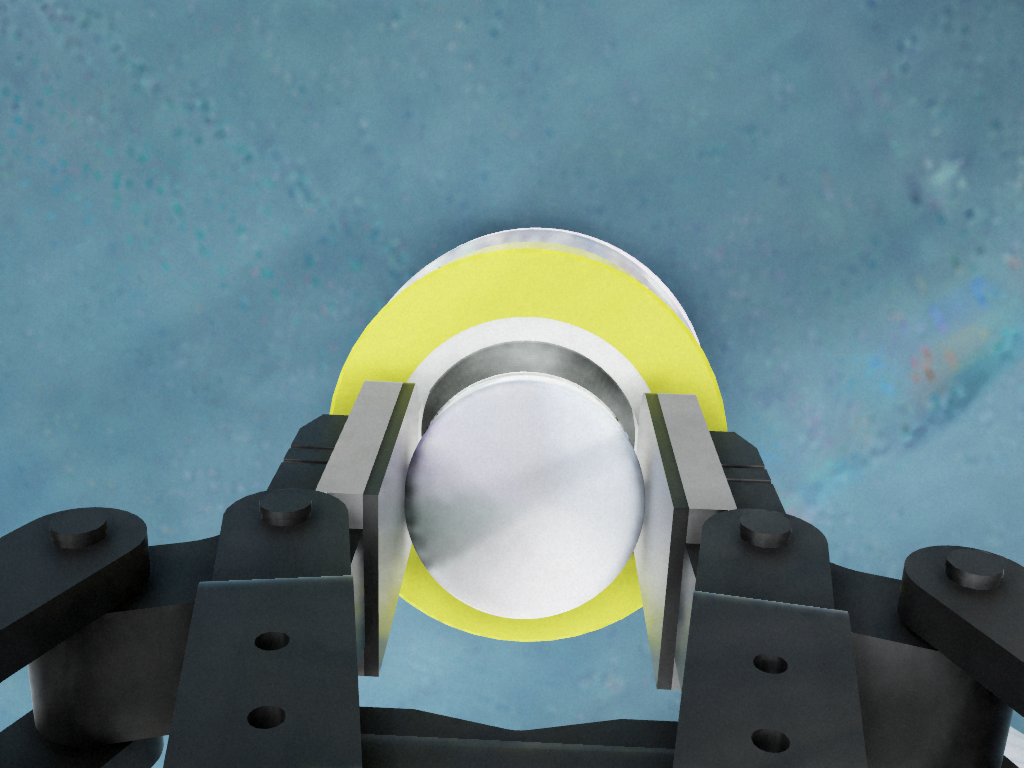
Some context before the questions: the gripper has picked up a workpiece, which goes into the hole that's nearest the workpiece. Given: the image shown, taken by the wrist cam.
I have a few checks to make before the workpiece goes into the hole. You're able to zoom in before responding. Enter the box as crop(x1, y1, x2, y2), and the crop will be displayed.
crop(270, 270, 690, 690)
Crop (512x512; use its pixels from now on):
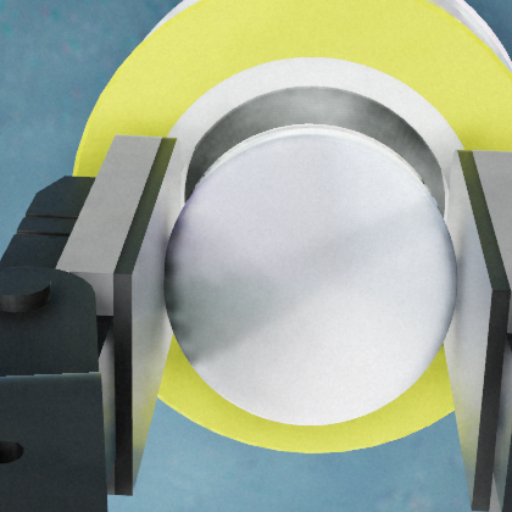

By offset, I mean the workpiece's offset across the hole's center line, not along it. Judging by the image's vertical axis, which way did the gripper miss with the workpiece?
Down

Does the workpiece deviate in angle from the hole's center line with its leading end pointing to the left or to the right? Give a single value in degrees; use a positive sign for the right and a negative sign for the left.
0

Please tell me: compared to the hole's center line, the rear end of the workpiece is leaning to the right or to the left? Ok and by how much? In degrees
0°

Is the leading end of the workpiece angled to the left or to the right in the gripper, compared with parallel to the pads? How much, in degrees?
right, 1°

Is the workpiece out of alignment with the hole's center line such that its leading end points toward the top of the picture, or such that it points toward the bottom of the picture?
down

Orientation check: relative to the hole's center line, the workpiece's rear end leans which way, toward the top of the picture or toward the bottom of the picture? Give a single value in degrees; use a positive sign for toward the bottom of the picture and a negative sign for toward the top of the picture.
-4

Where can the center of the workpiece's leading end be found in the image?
(312, 252)

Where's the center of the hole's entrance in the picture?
(312, 220)

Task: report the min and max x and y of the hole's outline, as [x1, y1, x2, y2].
[174, 86, 451, 352]

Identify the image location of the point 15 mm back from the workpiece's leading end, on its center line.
(310, 275)

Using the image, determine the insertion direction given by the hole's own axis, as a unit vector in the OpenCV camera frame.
[0.03, -0.15, 0.99]

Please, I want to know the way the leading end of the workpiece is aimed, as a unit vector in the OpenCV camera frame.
[0.02, -0.08, 1.00]

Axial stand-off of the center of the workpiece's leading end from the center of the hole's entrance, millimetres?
Can't tell exactly when looking along the axis: probably 0 to 14 mm. A look from the side would help.

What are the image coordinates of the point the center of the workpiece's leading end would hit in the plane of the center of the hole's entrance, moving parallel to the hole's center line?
(312, 248)

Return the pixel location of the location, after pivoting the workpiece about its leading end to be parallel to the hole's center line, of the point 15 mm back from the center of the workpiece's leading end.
(308, 285)
